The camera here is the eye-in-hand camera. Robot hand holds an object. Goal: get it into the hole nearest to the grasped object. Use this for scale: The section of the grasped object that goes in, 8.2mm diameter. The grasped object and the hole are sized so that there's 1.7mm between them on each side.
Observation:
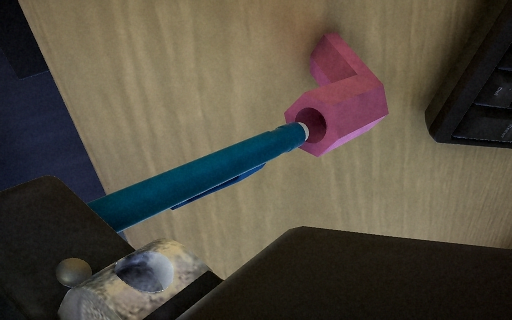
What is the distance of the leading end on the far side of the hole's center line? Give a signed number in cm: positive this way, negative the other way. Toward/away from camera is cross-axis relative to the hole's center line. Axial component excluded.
0.3
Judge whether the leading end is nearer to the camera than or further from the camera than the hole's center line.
Further
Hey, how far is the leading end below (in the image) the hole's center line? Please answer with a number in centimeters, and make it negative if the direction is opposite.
0.1
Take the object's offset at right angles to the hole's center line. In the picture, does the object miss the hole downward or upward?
It misses downward in the picture.
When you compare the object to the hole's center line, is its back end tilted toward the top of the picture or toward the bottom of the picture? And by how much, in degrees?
0°
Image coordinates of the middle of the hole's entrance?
[310, 125]
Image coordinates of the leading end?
[301, 131]
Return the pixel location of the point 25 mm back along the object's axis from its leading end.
[254, 151]
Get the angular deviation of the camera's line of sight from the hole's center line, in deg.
34
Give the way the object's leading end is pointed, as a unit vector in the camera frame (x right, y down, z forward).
[0.59, -0.27, 0.76]
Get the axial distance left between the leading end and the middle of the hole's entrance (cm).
0.2
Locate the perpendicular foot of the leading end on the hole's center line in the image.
[306, 127]
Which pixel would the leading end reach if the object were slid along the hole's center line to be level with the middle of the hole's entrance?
[304, 130]
